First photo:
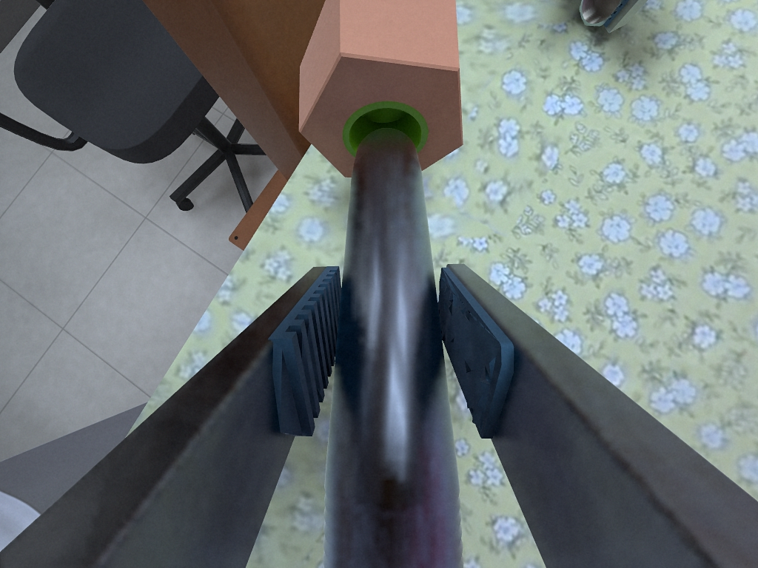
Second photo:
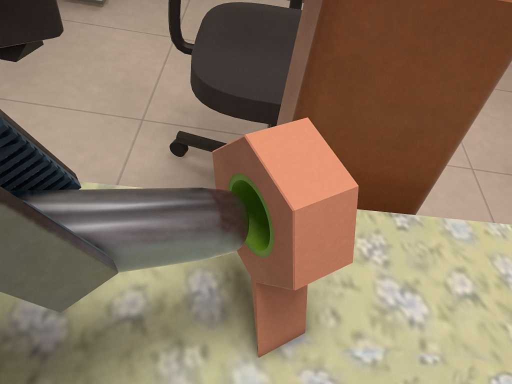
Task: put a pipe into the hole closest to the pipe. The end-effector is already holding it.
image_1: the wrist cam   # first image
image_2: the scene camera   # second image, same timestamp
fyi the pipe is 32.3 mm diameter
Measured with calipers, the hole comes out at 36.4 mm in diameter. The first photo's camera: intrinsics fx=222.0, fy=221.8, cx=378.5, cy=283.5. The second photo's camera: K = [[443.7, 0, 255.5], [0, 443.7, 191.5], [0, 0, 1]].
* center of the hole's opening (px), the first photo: (385, 139)
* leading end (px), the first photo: (386, 158)
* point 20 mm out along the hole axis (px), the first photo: (386, 177)
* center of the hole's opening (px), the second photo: (249, 215)
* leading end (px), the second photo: (229, 221)
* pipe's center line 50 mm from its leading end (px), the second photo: (130, 229)
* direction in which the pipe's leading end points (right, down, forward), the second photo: [0.75, -0.02, 0.67]
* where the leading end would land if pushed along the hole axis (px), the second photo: (250, 213)
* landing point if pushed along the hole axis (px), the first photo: (385, 136)

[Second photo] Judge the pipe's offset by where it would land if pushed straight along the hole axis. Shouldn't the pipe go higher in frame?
No

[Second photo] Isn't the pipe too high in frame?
Yes

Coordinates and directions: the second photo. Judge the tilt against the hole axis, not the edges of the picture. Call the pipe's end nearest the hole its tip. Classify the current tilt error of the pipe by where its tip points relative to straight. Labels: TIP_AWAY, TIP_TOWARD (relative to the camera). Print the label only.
TIP_AWAY

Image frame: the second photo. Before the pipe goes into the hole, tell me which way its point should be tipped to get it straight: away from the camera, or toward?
Toward

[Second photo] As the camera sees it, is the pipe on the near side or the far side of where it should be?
the near side

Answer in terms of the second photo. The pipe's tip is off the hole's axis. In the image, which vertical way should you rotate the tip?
Up

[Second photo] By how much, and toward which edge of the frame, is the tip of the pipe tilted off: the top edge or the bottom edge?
12.1° toward the bottom edge

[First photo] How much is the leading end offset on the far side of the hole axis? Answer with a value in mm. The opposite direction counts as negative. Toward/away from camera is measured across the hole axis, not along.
-1.9
